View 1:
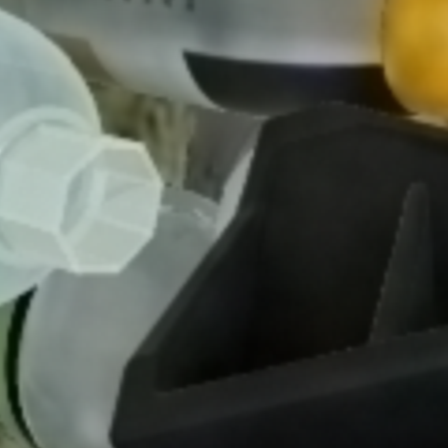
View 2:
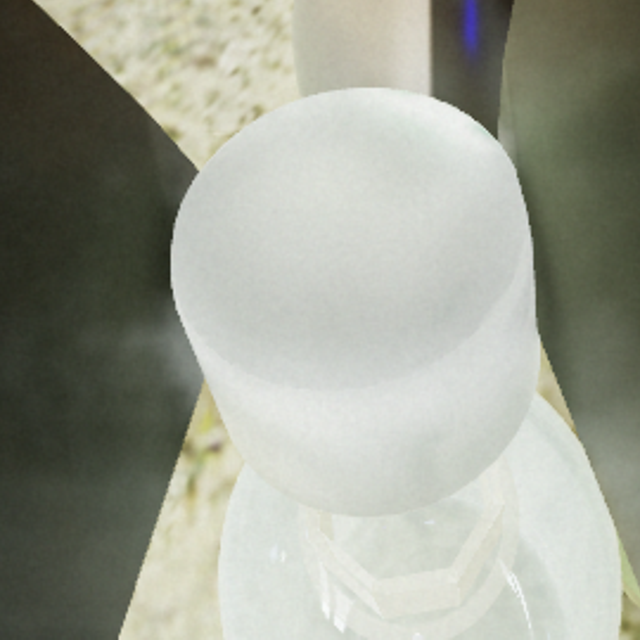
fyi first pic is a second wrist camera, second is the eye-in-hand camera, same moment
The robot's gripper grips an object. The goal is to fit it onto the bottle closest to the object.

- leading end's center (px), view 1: (271, 237)
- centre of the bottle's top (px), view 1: (110, 206)
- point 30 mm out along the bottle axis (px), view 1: (244, 245)
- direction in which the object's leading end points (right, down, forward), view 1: [-0.87, 0.03, 0.48]
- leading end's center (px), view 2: (376, 344)
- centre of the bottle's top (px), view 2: (400, 475)
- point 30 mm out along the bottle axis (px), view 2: (381, 389)
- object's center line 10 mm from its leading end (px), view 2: (361, 279)
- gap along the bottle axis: 33.0 mm
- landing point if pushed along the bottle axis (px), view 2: (398, 447)
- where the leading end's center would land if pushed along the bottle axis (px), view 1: (122, 196)
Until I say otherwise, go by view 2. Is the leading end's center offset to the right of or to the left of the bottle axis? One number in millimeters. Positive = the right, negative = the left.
-0.2
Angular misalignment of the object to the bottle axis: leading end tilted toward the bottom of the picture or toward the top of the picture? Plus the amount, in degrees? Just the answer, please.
10° down
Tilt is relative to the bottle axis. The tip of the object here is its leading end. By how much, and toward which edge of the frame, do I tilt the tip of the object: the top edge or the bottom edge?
10° toward the top edge
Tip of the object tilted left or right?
Right
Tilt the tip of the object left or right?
Left
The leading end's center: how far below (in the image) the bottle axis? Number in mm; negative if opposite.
-2.9
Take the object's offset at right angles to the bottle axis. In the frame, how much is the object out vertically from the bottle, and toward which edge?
2.9 mm, toward the top edge
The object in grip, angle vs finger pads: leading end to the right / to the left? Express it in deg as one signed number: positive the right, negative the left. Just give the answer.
0
